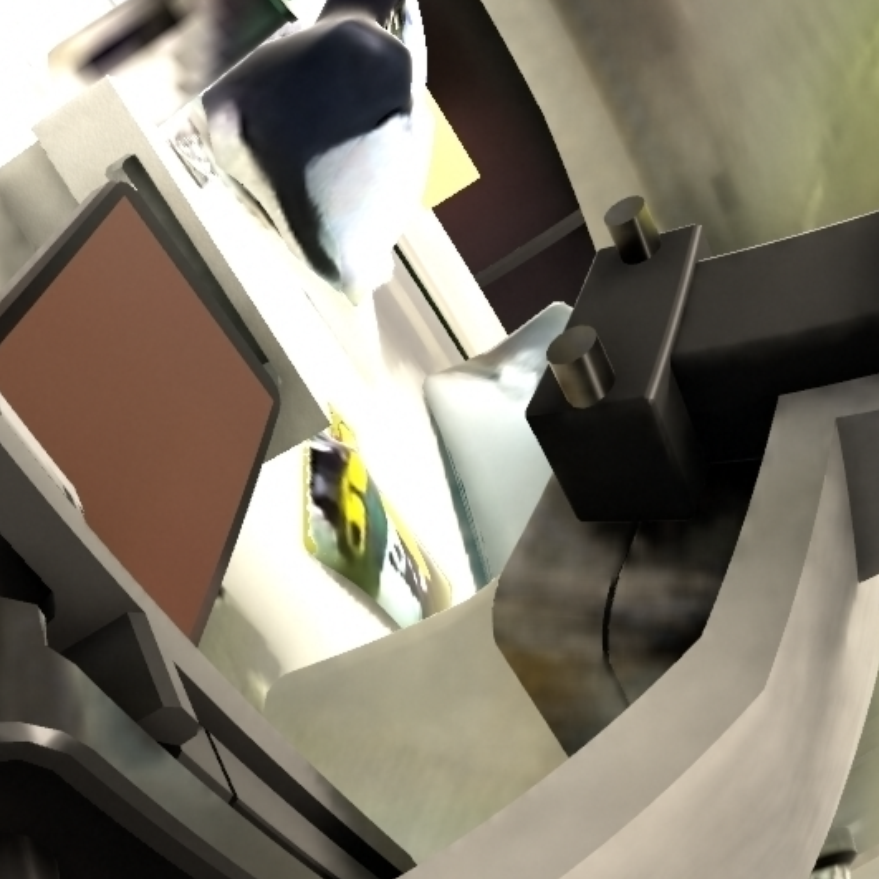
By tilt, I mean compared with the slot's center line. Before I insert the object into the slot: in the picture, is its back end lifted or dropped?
Dropped
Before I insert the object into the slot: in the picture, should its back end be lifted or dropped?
Lifted
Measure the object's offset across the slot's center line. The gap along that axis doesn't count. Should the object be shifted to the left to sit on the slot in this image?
Yes
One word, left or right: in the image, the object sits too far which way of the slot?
right
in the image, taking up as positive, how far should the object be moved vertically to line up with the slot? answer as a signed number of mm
+1.0 mm
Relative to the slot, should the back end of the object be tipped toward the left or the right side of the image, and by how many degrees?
Toward the right side, 11.8 degrees
